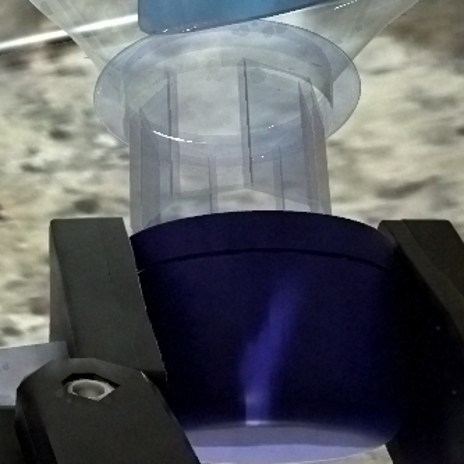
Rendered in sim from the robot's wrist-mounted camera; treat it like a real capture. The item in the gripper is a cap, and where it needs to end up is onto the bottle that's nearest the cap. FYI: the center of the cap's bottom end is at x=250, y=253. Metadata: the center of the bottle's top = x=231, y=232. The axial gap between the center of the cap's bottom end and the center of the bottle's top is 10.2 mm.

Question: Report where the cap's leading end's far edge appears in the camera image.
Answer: x=252, y=289
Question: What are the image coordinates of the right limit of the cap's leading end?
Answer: x=392, y=248
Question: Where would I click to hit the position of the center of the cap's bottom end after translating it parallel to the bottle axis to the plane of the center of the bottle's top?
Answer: x=246, y=170
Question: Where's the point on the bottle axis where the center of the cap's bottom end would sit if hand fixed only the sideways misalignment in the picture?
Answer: x=235, y=310
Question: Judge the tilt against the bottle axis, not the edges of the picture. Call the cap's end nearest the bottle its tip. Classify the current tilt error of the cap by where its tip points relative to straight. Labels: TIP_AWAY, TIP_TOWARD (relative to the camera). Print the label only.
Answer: TIP_TOWARD
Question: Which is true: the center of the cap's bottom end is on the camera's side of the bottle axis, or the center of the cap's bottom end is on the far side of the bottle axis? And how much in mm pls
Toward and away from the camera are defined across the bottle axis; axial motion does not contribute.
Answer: 14.3 mm to the camera's side
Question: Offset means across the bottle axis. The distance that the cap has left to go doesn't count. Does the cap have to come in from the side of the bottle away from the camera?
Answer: No
